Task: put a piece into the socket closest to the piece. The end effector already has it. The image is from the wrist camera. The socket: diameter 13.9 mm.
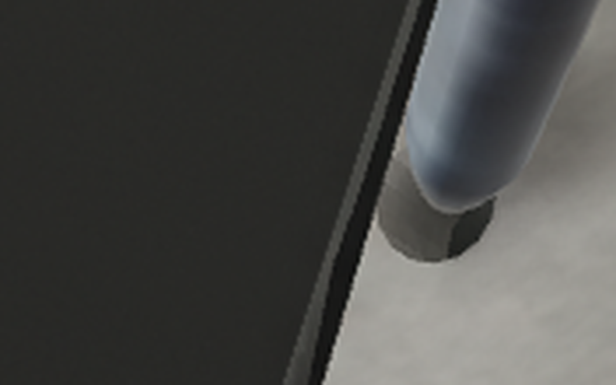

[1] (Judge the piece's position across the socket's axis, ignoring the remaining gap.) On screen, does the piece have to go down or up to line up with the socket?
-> Down

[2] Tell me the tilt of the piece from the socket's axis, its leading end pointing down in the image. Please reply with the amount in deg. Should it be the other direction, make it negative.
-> +1.0

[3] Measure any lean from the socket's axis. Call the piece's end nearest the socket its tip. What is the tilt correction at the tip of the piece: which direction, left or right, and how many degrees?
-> Right, 26.2°

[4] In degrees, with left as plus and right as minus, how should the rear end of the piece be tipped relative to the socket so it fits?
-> +26.2°

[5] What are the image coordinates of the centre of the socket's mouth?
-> (435, 198)

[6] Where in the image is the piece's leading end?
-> (450, 184)

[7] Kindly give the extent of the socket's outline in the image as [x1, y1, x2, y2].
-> [376, 135, 495, 262]

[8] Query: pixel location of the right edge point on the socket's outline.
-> (496, 190)

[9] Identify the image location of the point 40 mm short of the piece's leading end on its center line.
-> (498, 48)

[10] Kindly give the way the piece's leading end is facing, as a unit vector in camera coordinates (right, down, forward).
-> [-0.05, 0.52, 0.86]

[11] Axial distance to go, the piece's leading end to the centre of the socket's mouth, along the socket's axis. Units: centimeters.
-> 0.18 cm

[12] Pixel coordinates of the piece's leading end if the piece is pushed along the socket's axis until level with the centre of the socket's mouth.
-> (455, 188)

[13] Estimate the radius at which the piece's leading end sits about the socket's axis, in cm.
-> 0.26 cm
